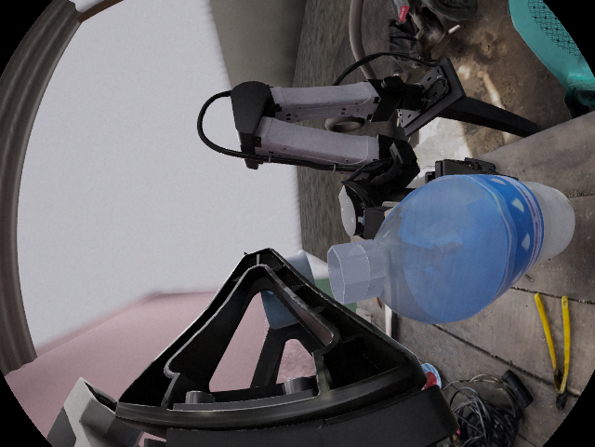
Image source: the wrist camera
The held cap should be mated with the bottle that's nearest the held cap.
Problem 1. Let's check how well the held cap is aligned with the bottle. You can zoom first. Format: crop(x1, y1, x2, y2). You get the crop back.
crop(210, 220, 350, 360)
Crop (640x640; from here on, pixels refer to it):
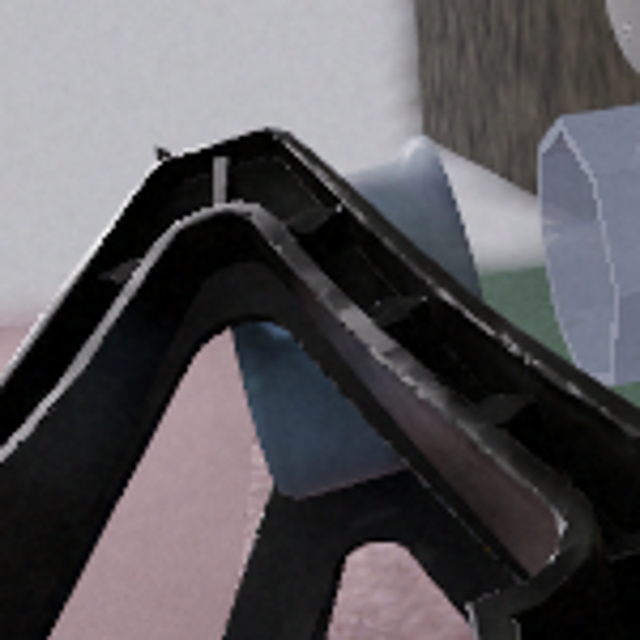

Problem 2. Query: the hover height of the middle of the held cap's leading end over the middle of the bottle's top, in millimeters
11.4

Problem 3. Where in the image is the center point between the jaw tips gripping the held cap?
x=293, y=299

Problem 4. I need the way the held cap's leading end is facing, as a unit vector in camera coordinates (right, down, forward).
[0.97, -0.20, 0.12]

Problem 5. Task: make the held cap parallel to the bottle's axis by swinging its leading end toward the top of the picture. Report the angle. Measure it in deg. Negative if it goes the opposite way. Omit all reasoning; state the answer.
-5

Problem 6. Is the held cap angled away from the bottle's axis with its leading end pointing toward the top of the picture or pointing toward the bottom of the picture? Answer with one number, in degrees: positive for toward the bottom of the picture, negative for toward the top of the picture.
-5

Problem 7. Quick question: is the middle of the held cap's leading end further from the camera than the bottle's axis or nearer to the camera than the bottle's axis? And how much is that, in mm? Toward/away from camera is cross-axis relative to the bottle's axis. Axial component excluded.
2.1 mm further

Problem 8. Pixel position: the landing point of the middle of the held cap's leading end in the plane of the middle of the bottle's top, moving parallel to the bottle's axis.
x=570, y=279

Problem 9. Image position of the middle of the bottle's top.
x=572, y=256

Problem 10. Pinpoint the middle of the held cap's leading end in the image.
x=459, y=296
